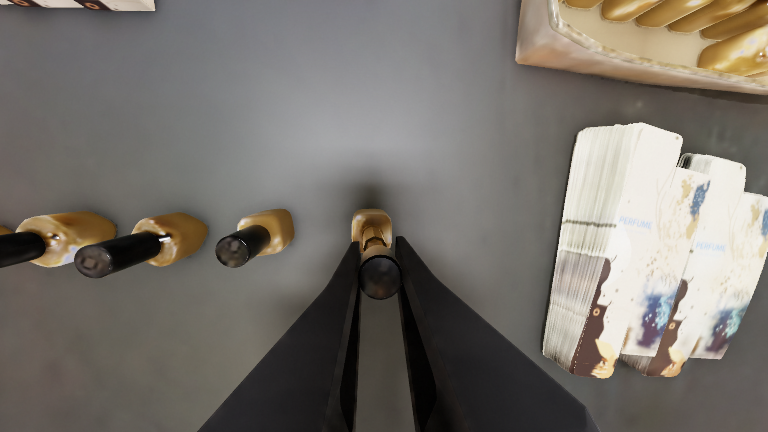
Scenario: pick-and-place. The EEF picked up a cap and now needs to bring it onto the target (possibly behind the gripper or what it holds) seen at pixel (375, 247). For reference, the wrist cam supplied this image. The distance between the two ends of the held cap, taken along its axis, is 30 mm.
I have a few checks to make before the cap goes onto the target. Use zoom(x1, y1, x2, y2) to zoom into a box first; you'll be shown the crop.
zoom(320, 210, 430, 320)
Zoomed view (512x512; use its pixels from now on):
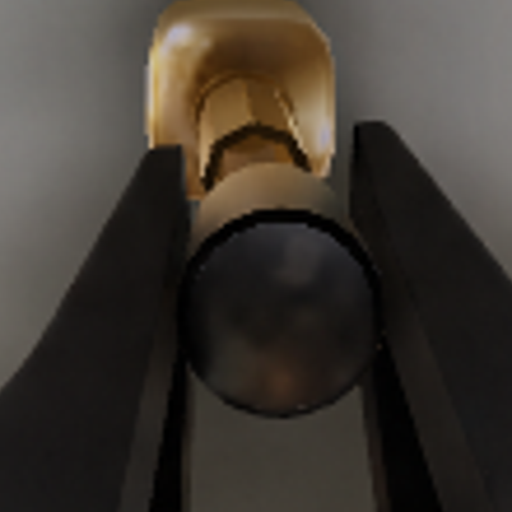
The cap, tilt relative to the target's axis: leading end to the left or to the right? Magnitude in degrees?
1° right
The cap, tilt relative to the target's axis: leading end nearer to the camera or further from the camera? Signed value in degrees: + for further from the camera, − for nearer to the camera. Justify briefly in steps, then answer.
If it were straight, the cap would be seen about 19° from end-on
It's seen about 11° from end-on
Its rear end leans 19 - 11 = 8° nearer to the camera, so its leading end points further from the camera
=> 8
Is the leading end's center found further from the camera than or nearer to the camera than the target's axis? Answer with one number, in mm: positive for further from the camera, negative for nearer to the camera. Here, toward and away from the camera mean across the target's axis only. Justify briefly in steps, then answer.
Leading end at [271, 241], target at [256, 175]
Gap along the axis ≈ 11.2 mm
Pushed straight on, it lands at [263, 207]
Its miss has a component of 33.0 px further from the camera
Scale that way ≈ 9.0 px/mm
Offset = 33.0 / 9.0 = 3.7 mm
=> 3.7
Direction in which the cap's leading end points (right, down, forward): [-0.05, -0.01, 1.00]
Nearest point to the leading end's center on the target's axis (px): [262, 206]
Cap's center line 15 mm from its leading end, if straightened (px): [283, 298]
